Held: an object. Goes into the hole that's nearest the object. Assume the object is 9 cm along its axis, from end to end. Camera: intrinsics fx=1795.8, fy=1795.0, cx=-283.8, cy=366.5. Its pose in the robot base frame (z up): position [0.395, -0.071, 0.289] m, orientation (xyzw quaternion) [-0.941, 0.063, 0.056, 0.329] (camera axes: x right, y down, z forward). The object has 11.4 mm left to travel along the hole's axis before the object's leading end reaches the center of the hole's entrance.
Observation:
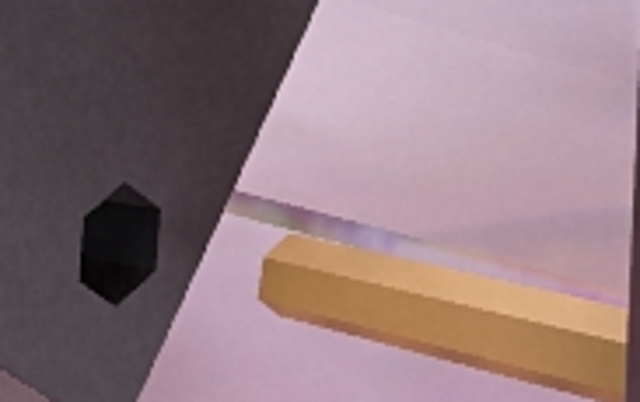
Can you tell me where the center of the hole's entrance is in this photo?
(120, 244)

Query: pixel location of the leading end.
(284, 274)

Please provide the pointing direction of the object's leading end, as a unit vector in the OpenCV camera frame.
[-0.58, -0.24, 0.78]

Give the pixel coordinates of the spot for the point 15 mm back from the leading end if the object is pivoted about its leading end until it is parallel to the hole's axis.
(458, 305)

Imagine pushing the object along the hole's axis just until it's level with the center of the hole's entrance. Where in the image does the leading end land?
(170, 254)

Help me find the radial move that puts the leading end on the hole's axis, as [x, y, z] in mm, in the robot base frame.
[-4.5, -1.2, 3.6]

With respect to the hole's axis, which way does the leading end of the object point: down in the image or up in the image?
Up

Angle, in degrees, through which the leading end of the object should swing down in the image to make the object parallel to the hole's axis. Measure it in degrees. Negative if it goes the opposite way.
3.1

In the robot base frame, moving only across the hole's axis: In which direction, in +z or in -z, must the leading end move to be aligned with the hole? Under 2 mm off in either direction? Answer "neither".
+z

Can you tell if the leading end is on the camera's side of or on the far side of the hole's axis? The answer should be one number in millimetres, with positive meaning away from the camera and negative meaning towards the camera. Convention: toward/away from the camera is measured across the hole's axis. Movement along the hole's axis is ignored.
5.9

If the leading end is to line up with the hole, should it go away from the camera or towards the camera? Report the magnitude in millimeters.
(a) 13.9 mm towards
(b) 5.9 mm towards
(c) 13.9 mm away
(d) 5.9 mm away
b

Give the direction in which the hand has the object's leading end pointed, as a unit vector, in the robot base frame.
[-0.58, 0.72, -0.37]

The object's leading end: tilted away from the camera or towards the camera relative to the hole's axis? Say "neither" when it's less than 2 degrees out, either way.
Towards

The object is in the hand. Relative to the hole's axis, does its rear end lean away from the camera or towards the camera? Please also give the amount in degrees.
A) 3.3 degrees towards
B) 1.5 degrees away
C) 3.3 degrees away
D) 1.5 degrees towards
C
